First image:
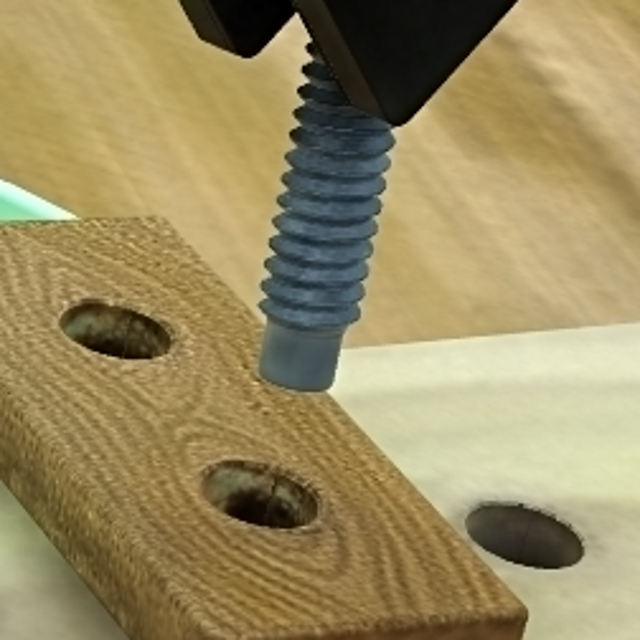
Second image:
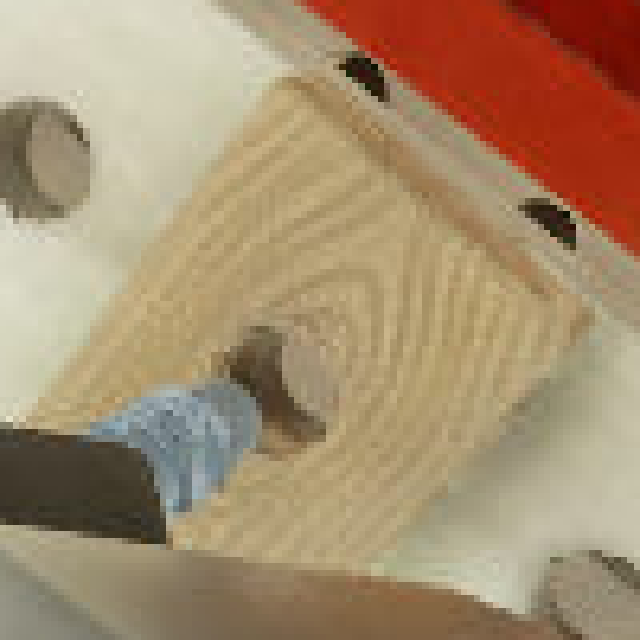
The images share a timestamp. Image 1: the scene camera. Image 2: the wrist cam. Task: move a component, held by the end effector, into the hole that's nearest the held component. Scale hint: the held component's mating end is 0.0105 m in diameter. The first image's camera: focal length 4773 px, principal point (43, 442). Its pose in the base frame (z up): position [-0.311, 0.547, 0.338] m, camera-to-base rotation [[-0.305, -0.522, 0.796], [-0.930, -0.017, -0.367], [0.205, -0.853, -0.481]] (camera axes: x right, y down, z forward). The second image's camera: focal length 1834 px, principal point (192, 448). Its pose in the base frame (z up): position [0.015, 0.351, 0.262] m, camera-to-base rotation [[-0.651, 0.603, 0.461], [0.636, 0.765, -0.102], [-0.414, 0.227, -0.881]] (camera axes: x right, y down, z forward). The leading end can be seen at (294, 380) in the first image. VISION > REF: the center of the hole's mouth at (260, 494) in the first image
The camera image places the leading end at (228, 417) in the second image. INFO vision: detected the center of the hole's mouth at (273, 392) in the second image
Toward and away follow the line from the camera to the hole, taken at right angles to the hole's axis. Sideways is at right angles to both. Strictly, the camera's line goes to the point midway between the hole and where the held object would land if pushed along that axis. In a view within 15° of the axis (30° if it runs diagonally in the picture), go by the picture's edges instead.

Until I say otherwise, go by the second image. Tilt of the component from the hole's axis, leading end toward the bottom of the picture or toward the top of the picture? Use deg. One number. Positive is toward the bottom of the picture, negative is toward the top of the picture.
-1
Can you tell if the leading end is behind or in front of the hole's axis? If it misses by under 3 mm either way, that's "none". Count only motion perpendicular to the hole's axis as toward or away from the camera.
none
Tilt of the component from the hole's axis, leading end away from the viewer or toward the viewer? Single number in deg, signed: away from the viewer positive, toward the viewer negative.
-10
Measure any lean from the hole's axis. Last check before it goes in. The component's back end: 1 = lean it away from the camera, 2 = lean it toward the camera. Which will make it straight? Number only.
2
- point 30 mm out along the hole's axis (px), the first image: (324, 256)
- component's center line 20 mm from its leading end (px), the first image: (328, 205)
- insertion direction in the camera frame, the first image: [-0.21, 0.85, 0.48]
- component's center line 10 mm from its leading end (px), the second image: (172, 449)
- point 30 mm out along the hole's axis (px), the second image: (149, 458)
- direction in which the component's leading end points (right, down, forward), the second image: [0.53, -0.32, 0.78]
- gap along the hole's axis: 15 mm
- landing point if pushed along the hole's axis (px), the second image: (287, 385)
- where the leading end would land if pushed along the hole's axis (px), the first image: (261, 502)
